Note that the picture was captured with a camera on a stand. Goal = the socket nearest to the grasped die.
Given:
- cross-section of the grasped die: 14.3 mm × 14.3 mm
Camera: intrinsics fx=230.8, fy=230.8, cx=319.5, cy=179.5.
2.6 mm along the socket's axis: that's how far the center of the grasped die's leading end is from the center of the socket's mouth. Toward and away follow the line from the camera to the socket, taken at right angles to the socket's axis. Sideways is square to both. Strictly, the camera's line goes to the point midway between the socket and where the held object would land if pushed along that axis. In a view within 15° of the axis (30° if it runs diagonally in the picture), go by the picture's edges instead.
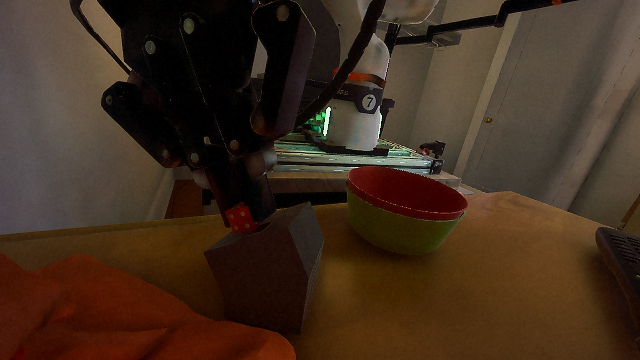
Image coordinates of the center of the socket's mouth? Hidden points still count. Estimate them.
[257, 228]

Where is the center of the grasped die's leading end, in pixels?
[250, 226]

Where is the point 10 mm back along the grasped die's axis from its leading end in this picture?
[244, 211]

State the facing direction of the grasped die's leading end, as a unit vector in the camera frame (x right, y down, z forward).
[0.28, 0.94, 0.21]

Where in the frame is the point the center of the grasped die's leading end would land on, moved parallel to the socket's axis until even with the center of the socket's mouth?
[251, 230]

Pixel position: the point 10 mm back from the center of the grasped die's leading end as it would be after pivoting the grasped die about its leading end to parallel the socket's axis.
[243, 211]

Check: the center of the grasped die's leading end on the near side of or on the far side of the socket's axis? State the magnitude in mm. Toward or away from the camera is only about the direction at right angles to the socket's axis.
Unclear from this view: probably between 4 mm to the near side and 8 mm to the far side. I'd look again from closer, or from another side.

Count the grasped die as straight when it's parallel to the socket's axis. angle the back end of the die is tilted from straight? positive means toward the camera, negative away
+6°

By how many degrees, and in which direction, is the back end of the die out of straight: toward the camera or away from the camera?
6°, toward the camera

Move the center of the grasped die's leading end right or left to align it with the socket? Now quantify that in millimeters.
3 mm right

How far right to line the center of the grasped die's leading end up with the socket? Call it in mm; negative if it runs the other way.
3

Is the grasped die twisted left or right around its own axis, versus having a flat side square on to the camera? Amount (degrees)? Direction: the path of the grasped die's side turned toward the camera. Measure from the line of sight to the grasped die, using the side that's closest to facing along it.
34° left

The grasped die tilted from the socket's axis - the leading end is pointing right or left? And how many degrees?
2° left

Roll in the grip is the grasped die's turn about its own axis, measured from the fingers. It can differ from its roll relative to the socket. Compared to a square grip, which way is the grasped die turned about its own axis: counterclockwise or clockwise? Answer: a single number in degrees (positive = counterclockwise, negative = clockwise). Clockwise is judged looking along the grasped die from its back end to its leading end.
4
